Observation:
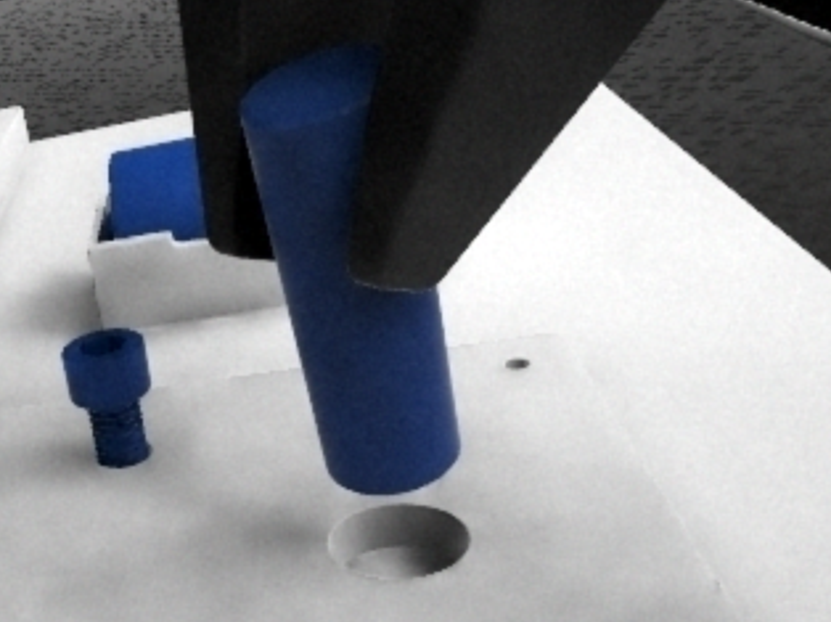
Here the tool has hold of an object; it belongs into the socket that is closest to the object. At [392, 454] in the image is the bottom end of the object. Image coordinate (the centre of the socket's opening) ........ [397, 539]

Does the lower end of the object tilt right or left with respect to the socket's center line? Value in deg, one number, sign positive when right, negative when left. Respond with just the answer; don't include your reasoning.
6

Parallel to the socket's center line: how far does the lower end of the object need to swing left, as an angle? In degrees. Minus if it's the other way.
6

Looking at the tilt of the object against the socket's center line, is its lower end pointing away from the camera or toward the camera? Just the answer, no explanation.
Away

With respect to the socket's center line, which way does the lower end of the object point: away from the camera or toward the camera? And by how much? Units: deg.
Away, 10 degrees

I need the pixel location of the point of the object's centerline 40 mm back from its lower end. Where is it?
[335, 165]

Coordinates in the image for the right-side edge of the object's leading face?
[461, 444]

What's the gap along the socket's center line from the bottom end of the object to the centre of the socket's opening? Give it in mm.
13.1 mm

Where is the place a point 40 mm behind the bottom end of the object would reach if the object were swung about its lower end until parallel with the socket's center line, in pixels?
[374, 132]

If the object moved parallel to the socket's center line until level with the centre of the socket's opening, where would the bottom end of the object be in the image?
[396, 541]
